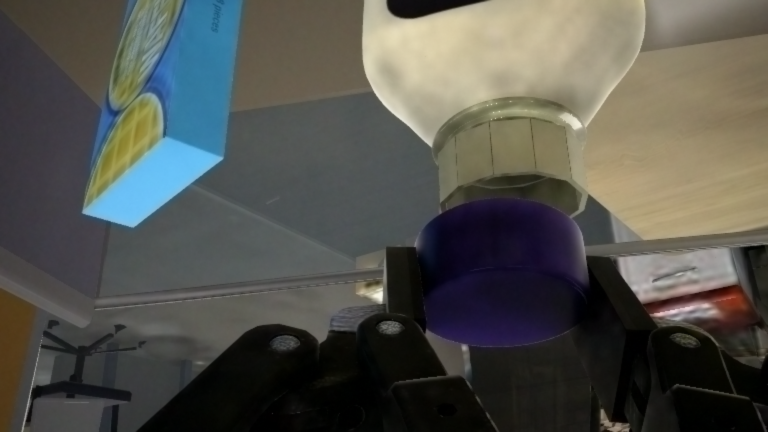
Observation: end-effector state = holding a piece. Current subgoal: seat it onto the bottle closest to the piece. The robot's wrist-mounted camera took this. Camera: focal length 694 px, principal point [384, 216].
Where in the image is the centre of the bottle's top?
[513, 207]

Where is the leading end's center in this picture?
[495, 246]

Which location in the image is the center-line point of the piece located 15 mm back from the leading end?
[500, 302]

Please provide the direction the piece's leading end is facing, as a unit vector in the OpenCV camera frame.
[0.02, -0.83, 0.56]

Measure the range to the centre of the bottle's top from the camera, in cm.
17.5 cm

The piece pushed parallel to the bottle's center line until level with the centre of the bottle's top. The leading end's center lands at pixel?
[492, 208]

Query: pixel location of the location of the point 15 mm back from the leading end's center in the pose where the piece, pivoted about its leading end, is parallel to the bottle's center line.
[500, 305]

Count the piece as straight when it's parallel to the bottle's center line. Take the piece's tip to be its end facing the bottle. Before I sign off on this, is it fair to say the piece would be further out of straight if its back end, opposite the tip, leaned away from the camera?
No

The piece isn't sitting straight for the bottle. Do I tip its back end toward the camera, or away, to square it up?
Away

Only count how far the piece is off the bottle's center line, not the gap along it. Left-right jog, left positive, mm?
-5.0 mm

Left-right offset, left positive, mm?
5.0 mm
